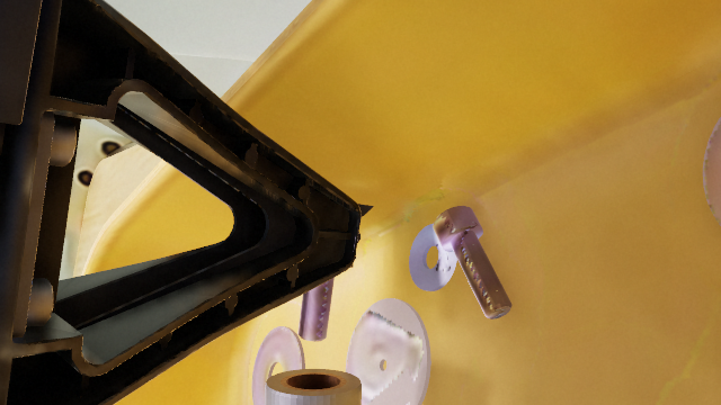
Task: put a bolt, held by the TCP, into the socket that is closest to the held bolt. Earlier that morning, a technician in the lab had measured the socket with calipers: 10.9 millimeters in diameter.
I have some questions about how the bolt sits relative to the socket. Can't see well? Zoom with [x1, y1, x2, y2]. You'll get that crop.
[240, 225, 420, 405]
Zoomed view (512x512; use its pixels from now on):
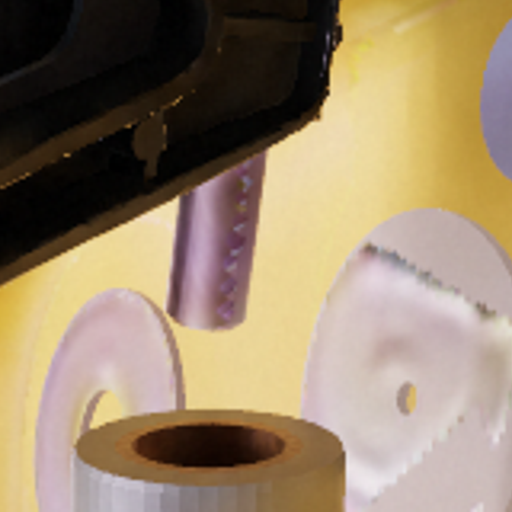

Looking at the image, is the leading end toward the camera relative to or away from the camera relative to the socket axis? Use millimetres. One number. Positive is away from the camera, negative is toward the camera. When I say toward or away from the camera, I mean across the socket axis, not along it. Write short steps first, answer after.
Leading end at [203, 322], socket at [209, 444]
Gap along the axis ≈ 7.2 mm
Pushed straight in, it lands at [202, 417]
Its miss has a component of 27.6 px away from the camera
Scale that way ≈ 3.83 px/mm
Offset = 27.6 / 3.83 = 7.2 mm
=> 7.2

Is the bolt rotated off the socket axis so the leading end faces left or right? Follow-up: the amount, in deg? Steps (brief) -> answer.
Leading end at [203, 322]
10 mm back along its center line: [221, 191]
If it were straight, that would be at [205, 189]
The difference has a component of 15.6 px right
At about 13.41 px/mm, that's 15.6 / 13.41 = 1.2 mm
Its back end leans asin(1.2 / 10) = 7° that way, so its leading end points left
=> left, 7°

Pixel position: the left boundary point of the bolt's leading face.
[162, 317]

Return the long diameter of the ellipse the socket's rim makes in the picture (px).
155 px

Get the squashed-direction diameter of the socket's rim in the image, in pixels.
45 px

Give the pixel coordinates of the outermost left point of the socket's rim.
[131, 445]

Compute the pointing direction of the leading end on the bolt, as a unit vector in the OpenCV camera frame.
[-0.13, 0.99, 0.06]

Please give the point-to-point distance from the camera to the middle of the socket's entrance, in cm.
14.8 cm
